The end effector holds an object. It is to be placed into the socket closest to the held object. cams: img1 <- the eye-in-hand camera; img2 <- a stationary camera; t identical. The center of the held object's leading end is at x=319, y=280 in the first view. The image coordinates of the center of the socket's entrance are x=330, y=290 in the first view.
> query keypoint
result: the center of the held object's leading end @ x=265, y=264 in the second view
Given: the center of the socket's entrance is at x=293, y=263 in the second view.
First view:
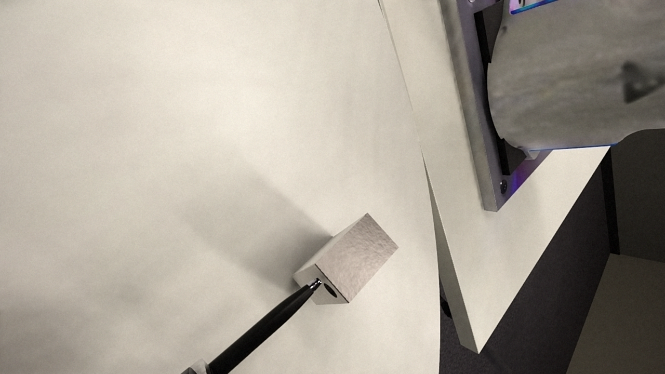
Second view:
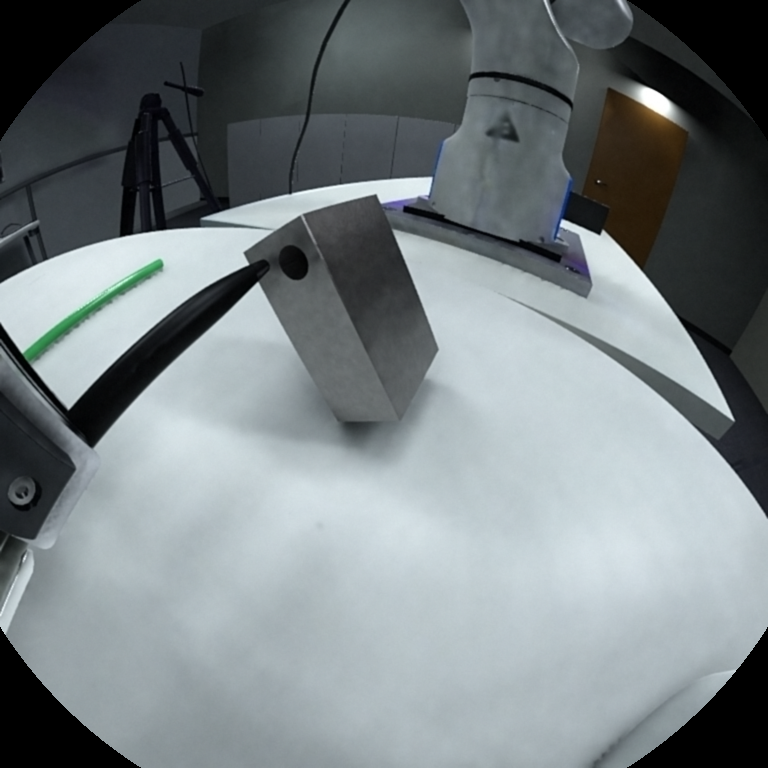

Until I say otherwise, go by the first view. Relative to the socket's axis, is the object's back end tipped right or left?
left
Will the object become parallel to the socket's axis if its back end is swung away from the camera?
no
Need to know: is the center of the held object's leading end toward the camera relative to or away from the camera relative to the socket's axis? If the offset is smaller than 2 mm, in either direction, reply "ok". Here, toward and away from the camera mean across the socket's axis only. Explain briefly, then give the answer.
The first view: leading end at x=319, y=280, socket at x=330, y=290
The second view: leading end at x=265, y=264, socket at x=293, y=263
Let g be the gap along the axis, d the offset away from the first view's camera, and s the offset to the right in the first view
s ≈ -7.3 mm
In the first view it looks 0.4 mm out along the axis: 0.97 g + 0.24 d + 0.01 s = 0.4
In the second view it looks -3.2 mm across the axis (down is positive): 0.99 d - 0.13 s = -3.2
Solving: g = 1.5 mm, d = -4.2 mm
Final answer: toward
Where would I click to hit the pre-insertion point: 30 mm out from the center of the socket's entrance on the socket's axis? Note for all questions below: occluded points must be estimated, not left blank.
x=285, y=337
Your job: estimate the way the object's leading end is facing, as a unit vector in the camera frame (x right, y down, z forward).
[0.75, -0.55, 0.37]
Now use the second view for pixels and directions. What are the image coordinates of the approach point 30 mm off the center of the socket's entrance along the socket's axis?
x=199, y=319
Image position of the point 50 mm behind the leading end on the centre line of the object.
x=109, y=396
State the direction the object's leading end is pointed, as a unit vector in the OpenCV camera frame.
[0.42, -0.67, 0.61]
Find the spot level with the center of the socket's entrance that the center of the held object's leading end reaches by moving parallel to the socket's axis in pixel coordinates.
x=269, y=262
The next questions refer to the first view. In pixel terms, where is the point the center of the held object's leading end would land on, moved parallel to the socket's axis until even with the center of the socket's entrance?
x=321, y=278
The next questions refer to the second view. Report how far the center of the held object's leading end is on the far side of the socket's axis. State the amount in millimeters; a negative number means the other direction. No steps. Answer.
7.8
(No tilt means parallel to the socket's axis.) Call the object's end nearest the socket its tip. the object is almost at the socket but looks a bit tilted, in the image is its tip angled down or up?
its tip is angled up.
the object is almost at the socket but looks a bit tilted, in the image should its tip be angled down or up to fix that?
its tip should be angled down.
